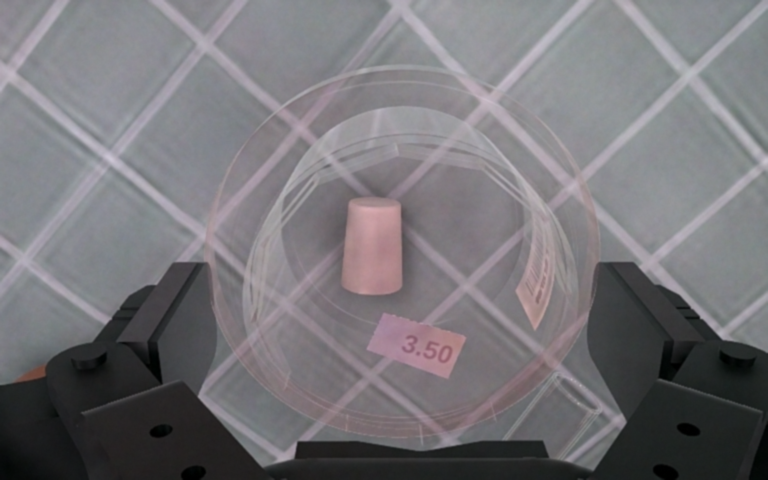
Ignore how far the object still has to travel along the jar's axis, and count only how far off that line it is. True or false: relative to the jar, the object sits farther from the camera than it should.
False
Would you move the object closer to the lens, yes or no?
No
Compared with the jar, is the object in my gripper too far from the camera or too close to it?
It's too close to the camera.
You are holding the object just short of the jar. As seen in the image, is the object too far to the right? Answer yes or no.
No
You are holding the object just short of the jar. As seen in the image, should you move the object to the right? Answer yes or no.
Yes
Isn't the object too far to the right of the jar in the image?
No
